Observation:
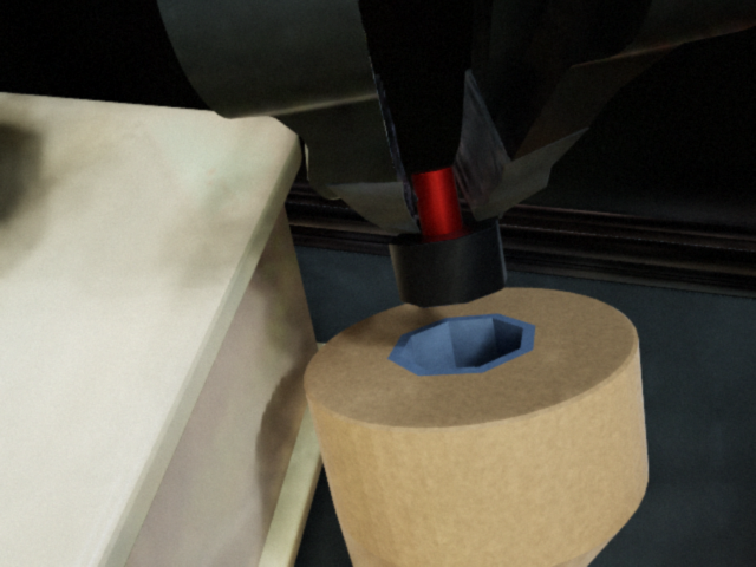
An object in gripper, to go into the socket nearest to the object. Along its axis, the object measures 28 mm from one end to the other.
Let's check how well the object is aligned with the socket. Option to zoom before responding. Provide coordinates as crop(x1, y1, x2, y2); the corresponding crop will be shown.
crop(280, 130, 580, 430)
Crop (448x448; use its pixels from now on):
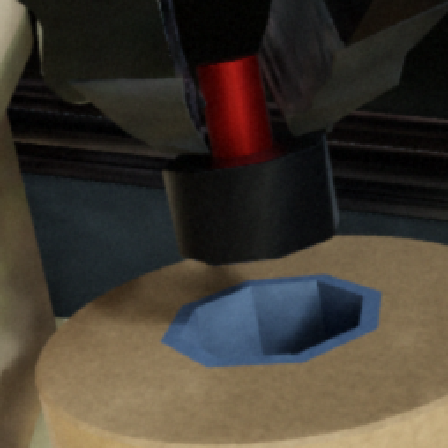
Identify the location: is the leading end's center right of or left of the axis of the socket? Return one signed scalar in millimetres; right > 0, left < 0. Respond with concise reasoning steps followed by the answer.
Leading end at (260,238), socket at (271,316)
Gap along the axis ≈ 12.7 mm
Pushed straight in, it lands at (272,312)
Its miss has a component of 1.6 px right
Scale that way ≈ 6.28 px/mm
Offset = 1.6 / 6.28 = 0.3 mm
=> 0.3
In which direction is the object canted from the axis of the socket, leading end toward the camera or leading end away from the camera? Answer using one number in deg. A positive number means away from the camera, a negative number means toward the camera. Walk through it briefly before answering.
If it were straight, the object would be seen about 72° from end-on
It's seen about 74° from end-on
Its rear end leans 74 - 72 = 2° away from the camera, so its leading end points toward the camera
=> -2
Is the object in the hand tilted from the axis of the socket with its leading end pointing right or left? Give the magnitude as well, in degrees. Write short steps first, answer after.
Leading end at (260,238)
20 mm back along its center line: (236,114)
If it were straight, that would be at (239,114)
The difference has a component of 2.4 px left
At about 6.64 px/mm, that's 2.4 / 6.64 = 0.4 mm
Its rear end leans asin(0.4 / 20) = 1° that way, so its leading end points right
=> right, 1°
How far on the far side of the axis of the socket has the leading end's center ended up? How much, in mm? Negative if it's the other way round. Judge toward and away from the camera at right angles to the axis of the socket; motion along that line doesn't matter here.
1.6
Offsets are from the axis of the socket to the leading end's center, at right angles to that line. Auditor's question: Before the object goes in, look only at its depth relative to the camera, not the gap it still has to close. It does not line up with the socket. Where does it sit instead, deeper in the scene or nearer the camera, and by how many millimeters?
Deeper in the scene, 1.6 mm
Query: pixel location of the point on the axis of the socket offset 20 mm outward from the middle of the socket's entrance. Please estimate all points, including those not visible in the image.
(251,197)
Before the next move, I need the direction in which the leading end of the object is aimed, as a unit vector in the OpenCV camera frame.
[0.21, 0.95, 0.23]
